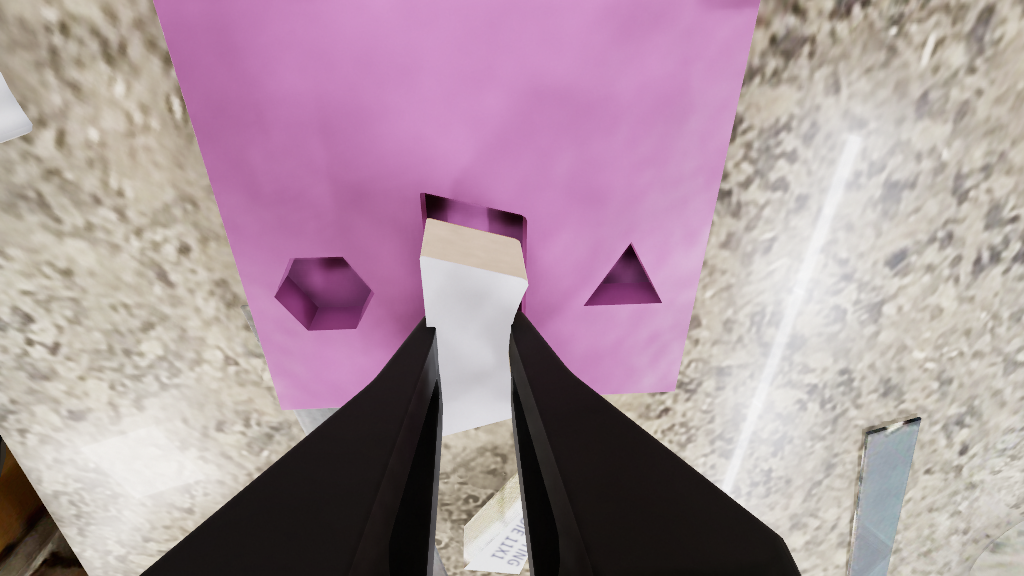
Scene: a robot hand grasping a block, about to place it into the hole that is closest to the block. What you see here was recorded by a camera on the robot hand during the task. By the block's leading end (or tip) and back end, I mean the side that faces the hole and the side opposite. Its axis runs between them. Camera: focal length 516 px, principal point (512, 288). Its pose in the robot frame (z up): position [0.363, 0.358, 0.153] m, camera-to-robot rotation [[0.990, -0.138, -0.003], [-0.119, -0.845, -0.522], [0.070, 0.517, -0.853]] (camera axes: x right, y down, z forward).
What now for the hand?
Move the block 2 mm towards the camera. Then slide it straight in.
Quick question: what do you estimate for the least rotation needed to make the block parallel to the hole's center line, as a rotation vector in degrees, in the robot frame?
[0, 0, 0]
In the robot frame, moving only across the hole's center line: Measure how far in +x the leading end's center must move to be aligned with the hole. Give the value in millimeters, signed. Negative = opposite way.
0
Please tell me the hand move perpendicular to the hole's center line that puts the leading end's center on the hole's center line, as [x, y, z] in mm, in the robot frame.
[0.5, 2.1, 0.0]
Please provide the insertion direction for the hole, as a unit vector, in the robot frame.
[0.00, 0.00, -1.00]
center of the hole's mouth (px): (477, 289)
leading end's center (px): (477, 308)
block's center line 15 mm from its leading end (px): (478, 346)
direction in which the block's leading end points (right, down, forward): [-0.07, -0.52, 0.85]
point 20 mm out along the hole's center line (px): (479, 337)
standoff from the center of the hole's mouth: 5 mm
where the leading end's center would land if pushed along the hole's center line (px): (477, 297)
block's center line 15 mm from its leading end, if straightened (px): (478, 346)
